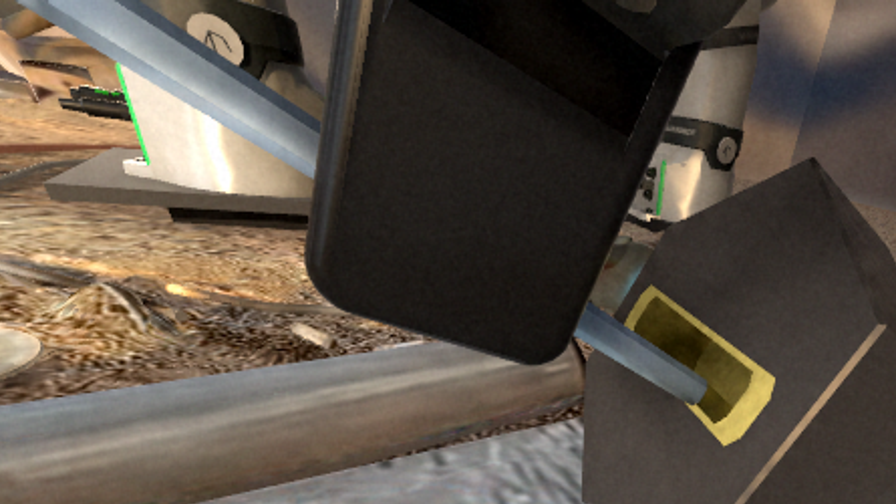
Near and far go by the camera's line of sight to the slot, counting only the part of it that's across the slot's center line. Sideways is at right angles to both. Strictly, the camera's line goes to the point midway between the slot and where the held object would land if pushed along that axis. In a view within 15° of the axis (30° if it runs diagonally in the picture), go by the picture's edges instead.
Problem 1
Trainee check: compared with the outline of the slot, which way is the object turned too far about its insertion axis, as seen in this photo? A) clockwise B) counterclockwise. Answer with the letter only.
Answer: B

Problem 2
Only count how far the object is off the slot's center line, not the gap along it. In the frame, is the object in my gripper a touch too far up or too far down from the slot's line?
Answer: down

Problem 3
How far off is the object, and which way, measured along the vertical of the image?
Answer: 5 mm toward the bottom

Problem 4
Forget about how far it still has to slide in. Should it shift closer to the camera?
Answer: Yes

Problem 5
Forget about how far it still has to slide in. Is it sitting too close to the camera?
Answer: No

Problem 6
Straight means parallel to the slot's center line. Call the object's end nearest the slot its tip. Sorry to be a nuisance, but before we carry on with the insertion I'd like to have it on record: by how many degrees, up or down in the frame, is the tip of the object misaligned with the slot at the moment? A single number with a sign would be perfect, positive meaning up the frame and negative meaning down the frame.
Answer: -3.6°

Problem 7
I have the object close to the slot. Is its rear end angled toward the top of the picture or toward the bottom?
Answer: Top

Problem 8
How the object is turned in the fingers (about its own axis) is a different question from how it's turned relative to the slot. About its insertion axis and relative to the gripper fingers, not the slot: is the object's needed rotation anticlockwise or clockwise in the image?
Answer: clockwise
